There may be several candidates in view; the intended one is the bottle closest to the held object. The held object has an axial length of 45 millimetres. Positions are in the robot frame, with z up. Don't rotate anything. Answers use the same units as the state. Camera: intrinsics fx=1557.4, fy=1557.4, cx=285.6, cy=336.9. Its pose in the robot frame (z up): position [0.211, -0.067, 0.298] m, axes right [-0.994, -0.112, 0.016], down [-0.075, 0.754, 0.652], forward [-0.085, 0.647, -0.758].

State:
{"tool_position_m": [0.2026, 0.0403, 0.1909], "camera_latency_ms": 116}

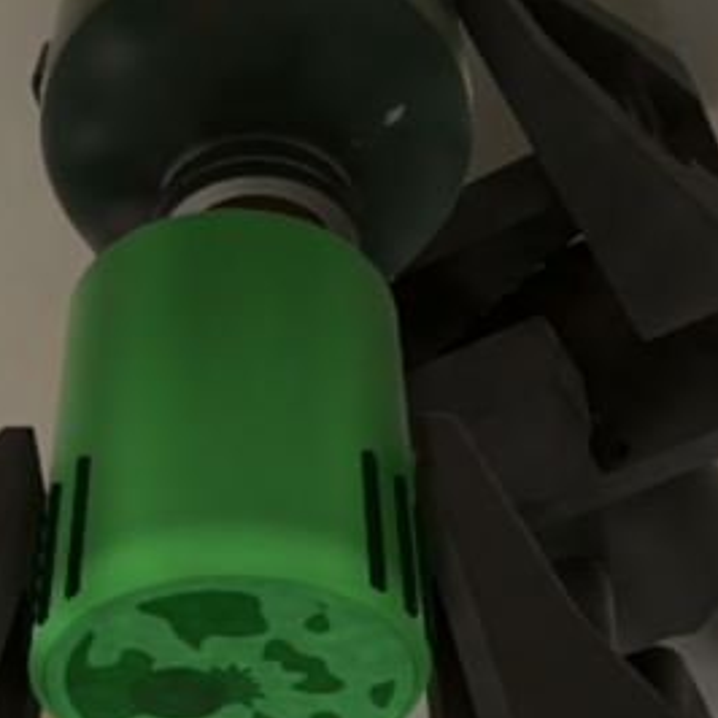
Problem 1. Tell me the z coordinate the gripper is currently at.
0.1909 m

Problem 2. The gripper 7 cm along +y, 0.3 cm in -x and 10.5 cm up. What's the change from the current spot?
[-0.0030, 0.0700, 0.1050]

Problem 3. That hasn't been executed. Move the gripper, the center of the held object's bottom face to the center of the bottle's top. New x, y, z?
[0.1989, 0.0488, 0.1675]
